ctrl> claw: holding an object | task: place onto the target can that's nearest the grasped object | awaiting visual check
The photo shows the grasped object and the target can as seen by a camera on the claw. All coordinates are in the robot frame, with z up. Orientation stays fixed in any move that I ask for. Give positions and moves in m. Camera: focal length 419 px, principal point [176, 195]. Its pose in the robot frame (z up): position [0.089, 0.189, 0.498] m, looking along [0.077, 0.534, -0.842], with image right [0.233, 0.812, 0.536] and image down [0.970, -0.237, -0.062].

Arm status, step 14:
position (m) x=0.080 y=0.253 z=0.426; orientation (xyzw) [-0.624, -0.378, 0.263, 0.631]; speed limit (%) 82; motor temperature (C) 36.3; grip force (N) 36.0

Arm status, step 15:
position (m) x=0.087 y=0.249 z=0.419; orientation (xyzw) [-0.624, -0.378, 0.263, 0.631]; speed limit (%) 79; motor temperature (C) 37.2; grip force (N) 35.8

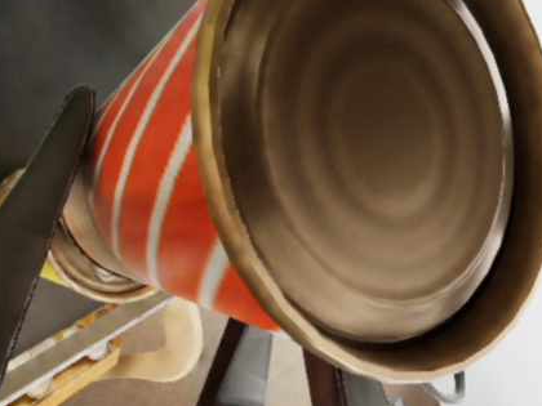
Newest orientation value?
[-0.624, -0.378, 0.263, 0.631]

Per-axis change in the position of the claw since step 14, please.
x=0.007 y=-0.004 z=-0.007

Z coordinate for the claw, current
0.419 m
